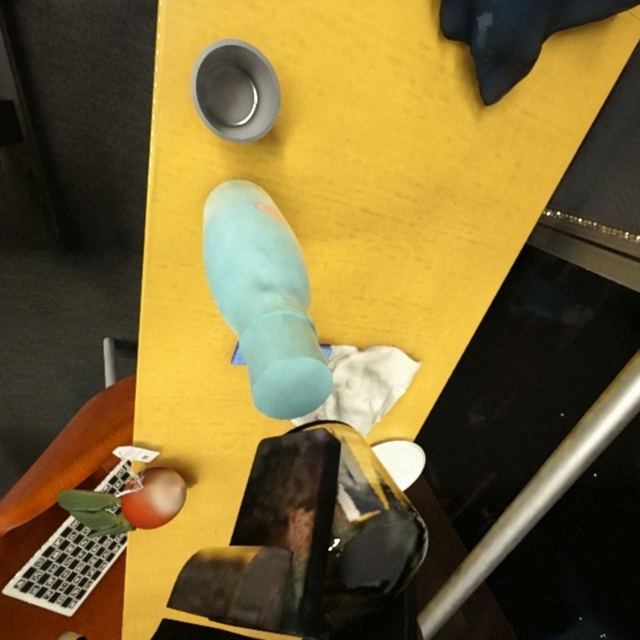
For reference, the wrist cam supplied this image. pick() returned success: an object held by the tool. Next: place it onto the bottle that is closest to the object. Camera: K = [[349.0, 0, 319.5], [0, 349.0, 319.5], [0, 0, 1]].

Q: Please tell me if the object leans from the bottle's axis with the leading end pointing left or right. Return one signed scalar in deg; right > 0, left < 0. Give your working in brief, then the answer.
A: Leading end at [309, 467]
30 mm back along its center line: [355, 566]
If it were straight, that would be at [340, 577]
The difference has a component of 17.4 px right
At about 4.35 px/mm, that's 17.4 / 4.35 = 4.0 mm
Its tail end leans asin(4.0 / 30) = 8° that way, so its leading end points left
Final answer: -8
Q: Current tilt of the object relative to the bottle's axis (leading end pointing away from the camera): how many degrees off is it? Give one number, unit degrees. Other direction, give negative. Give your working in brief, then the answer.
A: If it were straight, the object would be seen about 56° from end-on
It's seen about 52° from end-on
Its tail end leans 56 - 52 = 4° closer to the camera, so its leading end points farther from the camera
Final answer: 4
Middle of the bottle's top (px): [294, 390]
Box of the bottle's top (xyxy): [251, 356, 333, 420]
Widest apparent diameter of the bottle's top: 84 px
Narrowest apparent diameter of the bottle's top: 61 px
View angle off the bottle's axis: 44°
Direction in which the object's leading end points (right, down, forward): [-0.38, -0.41, 0.83]
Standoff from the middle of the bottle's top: 33.8 mm
